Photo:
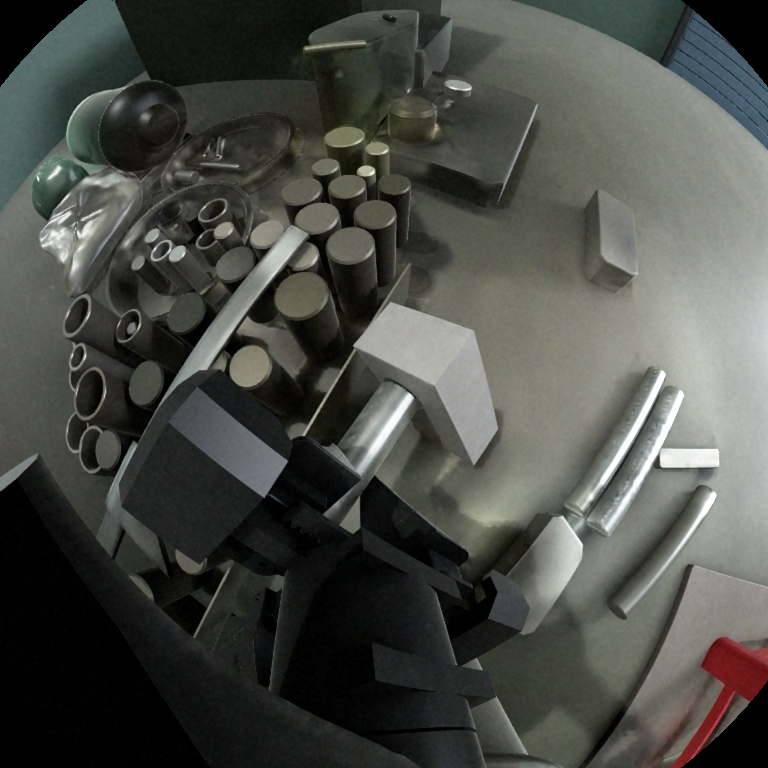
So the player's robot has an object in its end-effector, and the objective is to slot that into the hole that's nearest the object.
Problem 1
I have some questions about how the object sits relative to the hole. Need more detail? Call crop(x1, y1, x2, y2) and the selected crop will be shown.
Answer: crop(300, 310, 470, 480)
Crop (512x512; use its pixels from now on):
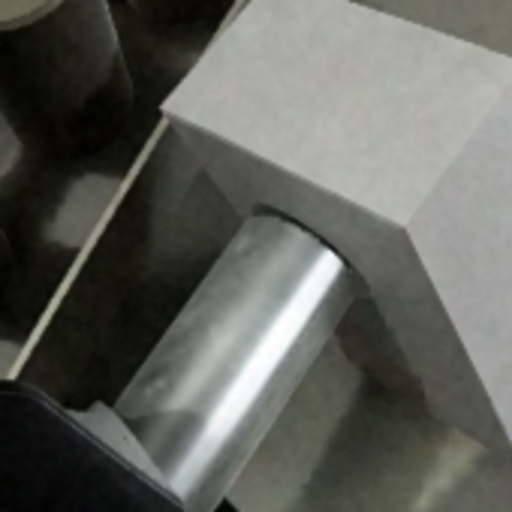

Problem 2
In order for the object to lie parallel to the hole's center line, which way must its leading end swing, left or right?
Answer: right

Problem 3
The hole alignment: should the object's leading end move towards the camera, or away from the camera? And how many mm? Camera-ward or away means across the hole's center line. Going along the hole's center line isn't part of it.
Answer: Hard to tell from this view: somewhere between 6.0 mm towards and 7.0 mm away. A closer look or another angle would help.

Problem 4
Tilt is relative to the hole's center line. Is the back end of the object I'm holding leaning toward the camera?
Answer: Yes.

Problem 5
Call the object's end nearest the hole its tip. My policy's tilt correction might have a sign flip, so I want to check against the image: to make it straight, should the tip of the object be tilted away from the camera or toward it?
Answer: The tip should be tilted toward the camera.
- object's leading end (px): (303, 254)
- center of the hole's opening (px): (310, 251)
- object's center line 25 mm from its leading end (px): (238, 349)
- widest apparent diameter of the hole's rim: 150 px
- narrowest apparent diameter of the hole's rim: 34 px
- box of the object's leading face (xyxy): [248, 211, 360, 295]
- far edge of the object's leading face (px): (290, 272)
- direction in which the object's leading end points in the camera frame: [0.54, -0.76, 0.35]
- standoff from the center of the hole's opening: 2.4 mm
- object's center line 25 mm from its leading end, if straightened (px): (231, 347)
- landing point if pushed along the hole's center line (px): (309, 246)
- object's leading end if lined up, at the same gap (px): (303, 259)
